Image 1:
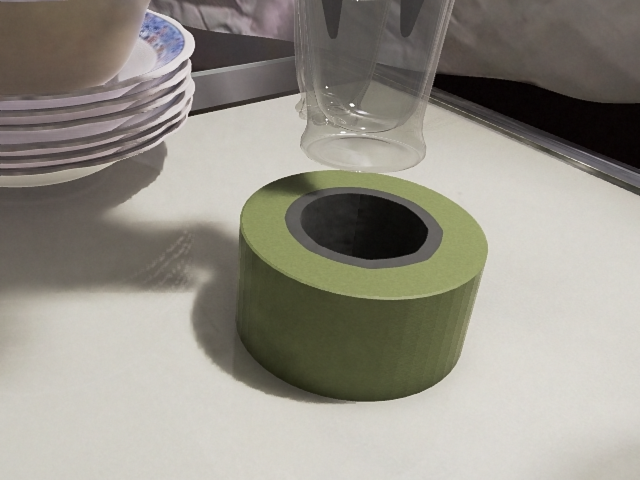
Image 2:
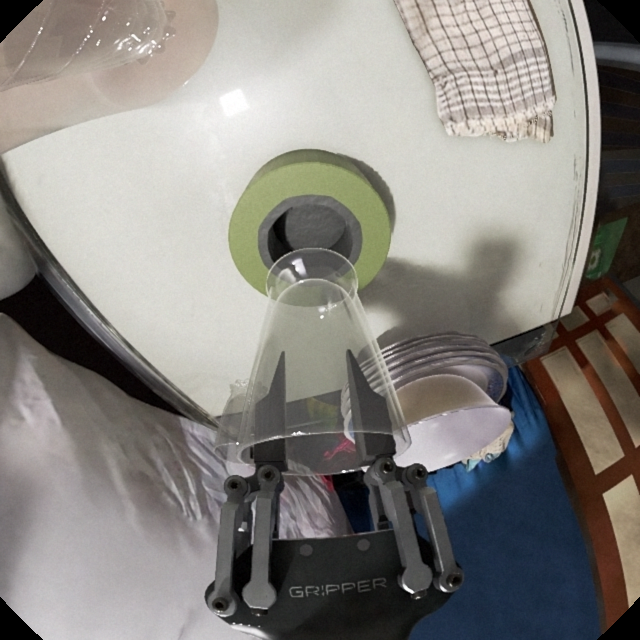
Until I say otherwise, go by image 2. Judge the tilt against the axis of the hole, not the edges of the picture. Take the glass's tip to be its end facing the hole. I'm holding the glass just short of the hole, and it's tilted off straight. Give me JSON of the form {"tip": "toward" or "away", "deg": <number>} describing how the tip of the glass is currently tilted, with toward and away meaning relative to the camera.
{"tip": "toward", "deg": 7}

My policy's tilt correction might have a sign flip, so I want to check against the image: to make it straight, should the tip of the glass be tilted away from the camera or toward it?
The tip should be tilted away from the camera.

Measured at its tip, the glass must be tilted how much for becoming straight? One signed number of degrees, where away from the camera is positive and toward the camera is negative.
+7°

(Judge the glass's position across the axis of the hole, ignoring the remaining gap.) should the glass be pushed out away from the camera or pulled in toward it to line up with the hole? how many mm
pulled in toward the camera, 11.5 mm

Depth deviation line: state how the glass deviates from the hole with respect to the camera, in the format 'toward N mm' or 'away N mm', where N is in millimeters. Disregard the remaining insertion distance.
away 11.5 mm
